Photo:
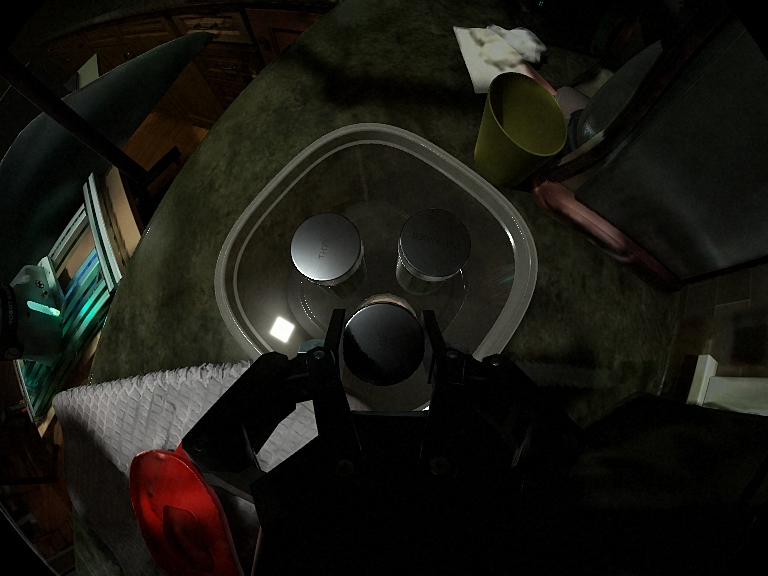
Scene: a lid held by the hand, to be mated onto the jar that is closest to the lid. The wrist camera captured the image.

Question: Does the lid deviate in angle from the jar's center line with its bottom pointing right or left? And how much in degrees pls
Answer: 1° right

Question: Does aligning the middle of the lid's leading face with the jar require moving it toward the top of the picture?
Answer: yes

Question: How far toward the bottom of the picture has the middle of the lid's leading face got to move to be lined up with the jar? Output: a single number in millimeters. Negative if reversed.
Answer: -9.0

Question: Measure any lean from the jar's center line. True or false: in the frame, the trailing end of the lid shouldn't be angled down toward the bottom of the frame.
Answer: True

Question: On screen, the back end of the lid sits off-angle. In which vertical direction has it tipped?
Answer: Down

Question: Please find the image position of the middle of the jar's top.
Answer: [384, 325]

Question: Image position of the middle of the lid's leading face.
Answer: [383, 341]

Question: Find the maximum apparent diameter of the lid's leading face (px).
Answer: 81

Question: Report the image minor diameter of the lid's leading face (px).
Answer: 79

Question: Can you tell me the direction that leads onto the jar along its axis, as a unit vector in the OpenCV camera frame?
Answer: [0.00, 0.17, 0.99]

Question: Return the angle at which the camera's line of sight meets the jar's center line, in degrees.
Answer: 2

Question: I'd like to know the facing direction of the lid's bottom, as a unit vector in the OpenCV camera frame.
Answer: [0.01, 0.04, 1.00]

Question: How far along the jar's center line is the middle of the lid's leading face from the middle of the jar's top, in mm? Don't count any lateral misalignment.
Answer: Can't tell exactly from nearly end-on: roughly 0 to 14 mm. A look from the side would settle it.

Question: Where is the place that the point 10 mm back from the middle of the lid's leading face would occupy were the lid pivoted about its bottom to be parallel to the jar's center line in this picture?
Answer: [383, 341]

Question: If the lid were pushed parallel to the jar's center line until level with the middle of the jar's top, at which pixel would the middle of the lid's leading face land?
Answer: [383, 341]
